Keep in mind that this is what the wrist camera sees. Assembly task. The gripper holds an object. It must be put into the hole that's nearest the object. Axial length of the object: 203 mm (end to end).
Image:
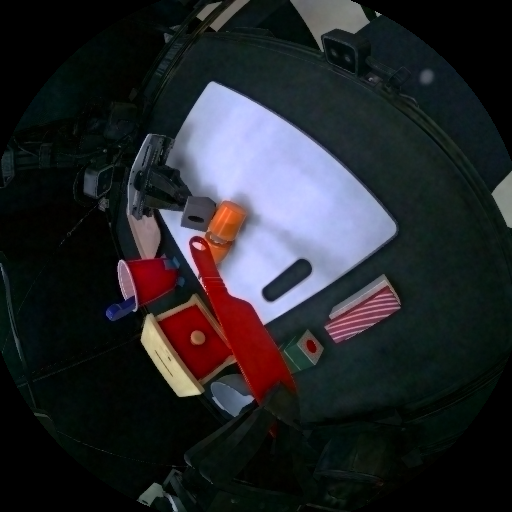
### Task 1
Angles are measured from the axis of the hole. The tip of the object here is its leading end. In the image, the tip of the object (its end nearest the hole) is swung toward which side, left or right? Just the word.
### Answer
left

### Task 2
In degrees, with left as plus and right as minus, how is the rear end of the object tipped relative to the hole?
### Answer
-14°

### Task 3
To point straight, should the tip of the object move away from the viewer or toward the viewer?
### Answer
away

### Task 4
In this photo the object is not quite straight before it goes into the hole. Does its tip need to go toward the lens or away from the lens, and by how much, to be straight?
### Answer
Away from the lens, 3°

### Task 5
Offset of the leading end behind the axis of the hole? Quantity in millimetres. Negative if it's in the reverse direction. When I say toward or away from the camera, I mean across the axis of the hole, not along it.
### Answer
-3.4

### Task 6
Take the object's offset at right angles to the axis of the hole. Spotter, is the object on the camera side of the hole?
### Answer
Yes

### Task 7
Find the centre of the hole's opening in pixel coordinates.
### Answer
(196, 219)

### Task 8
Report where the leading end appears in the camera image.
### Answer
(195, 237)

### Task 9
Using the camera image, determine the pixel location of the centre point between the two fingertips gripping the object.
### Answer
(278, 385)

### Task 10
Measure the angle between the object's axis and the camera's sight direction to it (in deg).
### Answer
41

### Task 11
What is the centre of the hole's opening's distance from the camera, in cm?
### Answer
25.7 cm

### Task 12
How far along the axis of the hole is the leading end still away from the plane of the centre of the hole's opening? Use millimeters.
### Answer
Unclear at this size: roughly 34 to 61 mm. A closer look would help.

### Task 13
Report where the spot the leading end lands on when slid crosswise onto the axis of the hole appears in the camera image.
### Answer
(196, 240)

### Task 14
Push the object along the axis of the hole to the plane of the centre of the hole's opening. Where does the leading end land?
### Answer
(195, 217)
